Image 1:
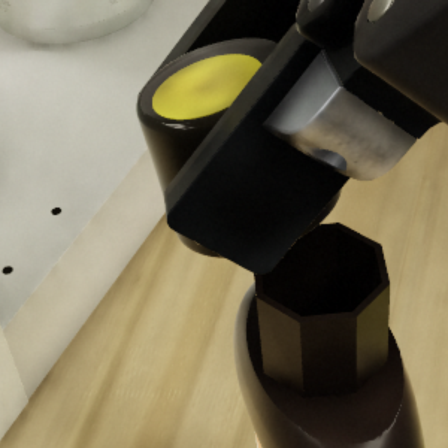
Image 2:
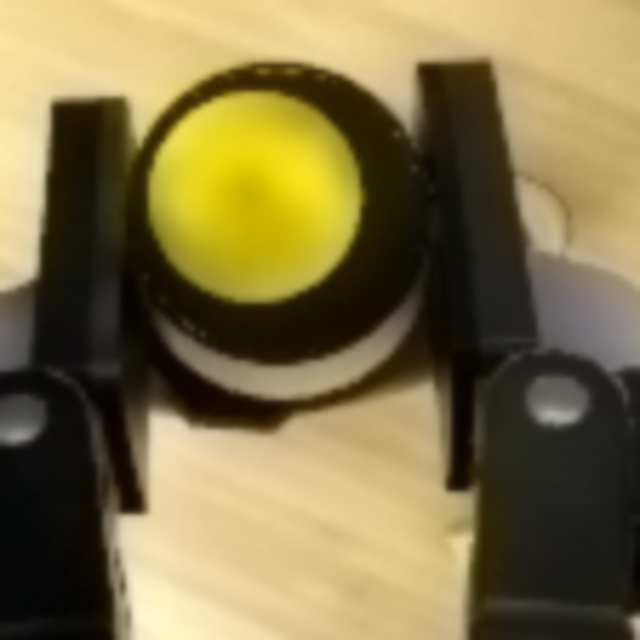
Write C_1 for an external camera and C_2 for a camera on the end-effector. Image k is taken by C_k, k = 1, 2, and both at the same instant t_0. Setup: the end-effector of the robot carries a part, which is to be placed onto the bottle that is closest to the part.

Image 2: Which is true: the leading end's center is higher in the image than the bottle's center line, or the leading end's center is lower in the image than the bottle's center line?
Higher

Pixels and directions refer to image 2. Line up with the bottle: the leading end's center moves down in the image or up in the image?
Down

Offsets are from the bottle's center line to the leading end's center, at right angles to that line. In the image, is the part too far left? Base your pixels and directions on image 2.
No

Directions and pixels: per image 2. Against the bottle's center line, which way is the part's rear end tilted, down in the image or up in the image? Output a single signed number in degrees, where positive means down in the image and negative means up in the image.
-11.9

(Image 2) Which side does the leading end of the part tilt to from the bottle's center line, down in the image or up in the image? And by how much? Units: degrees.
Down, 11.9 degrees
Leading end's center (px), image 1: [257, 201]
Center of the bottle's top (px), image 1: [320, 270]
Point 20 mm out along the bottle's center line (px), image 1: [317, 190]
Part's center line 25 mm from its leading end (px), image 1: [215, 84]
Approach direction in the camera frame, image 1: [0.07, 0.69, 0.72]
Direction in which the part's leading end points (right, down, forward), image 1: [0.29, 0.75, 0.60]
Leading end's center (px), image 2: [282, 249]
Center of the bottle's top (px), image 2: [235, 326]
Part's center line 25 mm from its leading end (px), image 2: [277, 210]
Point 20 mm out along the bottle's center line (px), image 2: [196, 348]
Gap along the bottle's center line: 12.2 mm
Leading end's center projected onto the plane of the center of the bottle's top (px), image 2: [300, 242]
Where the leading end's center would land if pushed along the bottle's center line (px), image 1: [262, 248]
